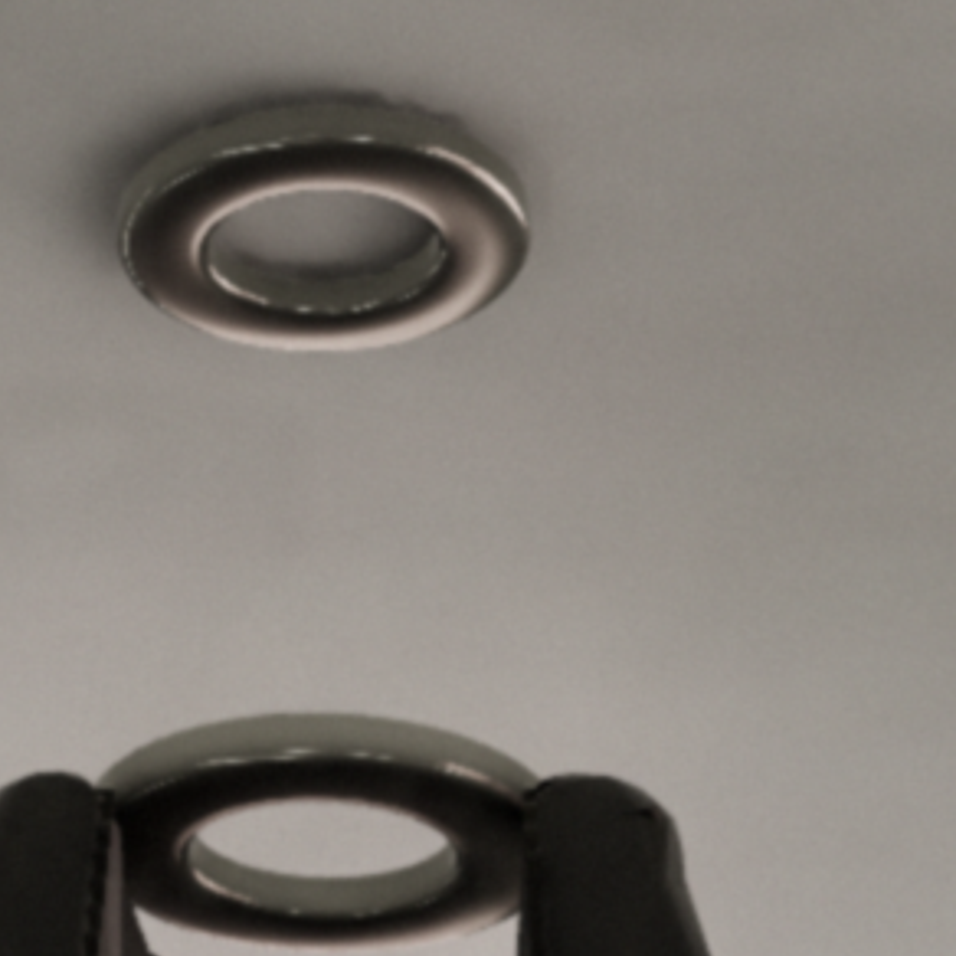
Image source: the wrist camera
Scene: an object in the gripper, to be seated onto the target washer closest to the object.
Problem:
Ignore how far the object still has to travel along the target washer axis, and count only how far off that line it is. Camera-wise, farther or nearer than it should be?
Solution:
Nearer

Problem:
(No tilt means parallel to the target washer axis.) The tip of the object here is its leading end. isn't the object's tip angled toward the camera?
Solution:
no

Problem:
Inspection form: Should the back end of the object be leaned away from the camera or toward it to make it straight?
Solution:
The back end should be leaned 7.3° away from the camera.

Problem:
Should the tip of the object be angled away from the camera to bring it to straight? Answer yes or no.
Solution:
no
